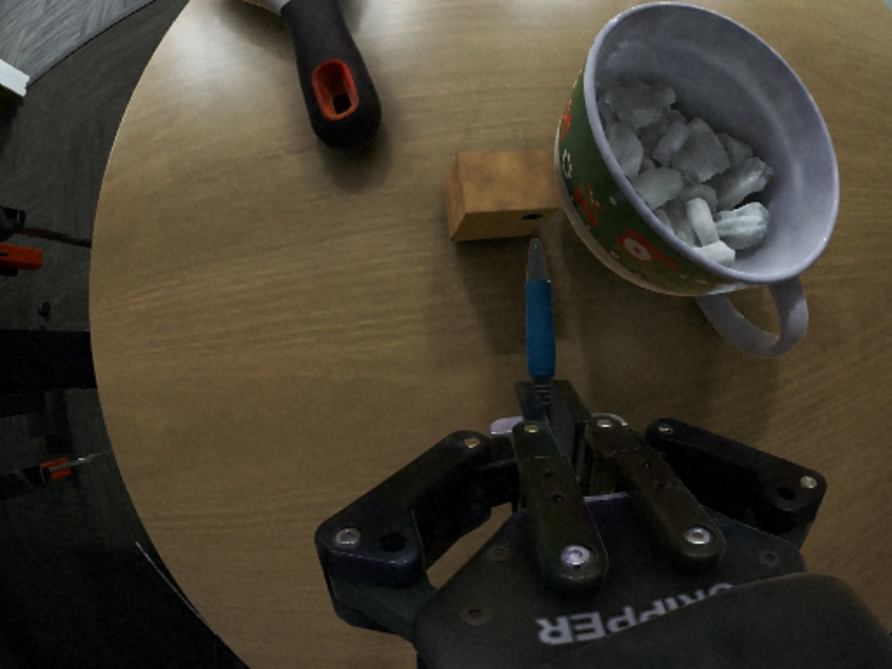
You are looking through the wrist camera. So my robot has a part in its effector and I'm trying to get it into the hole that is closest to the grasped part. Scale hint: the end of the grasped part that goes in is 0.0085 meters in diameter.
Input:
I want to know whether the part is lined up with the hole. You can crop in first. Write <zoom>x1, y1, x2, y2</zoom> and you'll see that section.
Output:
<zoom>440, 170, 620, 350</zoom>
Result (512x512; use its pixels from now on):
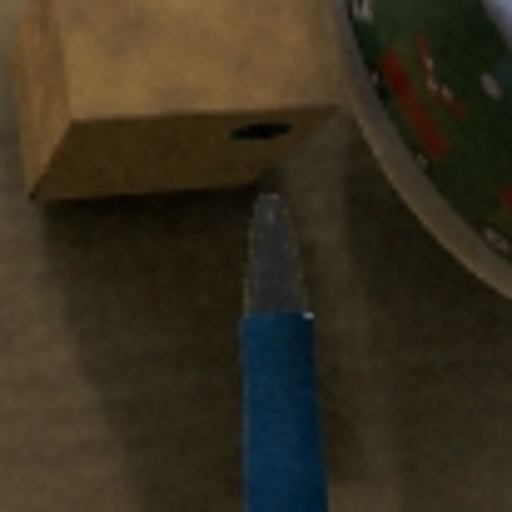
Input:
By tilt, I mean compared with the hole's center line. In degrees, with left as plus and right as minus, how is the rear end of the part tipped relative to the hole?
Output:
+5.3°
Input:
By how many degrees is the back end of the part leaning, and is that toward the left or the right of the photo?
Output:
5.3°, toward the left.
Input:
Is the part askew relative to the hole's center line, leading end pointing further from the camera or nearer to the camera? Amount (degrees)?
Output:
Further, 2.4°
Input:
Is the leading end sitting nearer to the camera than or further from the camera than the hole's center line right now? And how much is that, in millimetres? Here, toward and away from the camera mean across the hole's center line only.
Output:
Hard to tell from this view: somewhere between 9.0 mm nearer and 3.0 mm further. A closer look or another angle would help.
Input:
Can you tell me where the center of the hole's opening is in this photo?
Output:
(261, 131)
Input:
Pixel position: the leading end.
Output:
(269, 198)
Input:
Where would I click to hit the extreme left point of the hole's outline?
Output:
(228, 136)
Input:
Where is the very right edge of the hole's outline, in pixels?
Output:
(294, 126)
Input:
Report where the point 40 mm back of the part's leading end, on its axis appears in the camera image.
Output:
(282, 485)
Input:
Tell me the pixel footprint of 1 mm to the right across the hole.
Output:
6.7
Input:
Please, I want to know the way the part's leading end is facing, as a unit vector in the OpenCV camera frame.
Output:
[-0.02, -1.00, 0.03]
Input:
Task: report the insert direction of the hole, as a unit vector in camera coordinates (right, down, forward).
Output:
[-0.12, -0.99, 0.01]
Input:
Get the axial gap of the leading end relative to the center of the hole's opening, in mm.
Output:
11.7 mm
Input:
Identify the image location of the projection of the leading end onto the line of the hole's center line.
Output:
(273, 208)
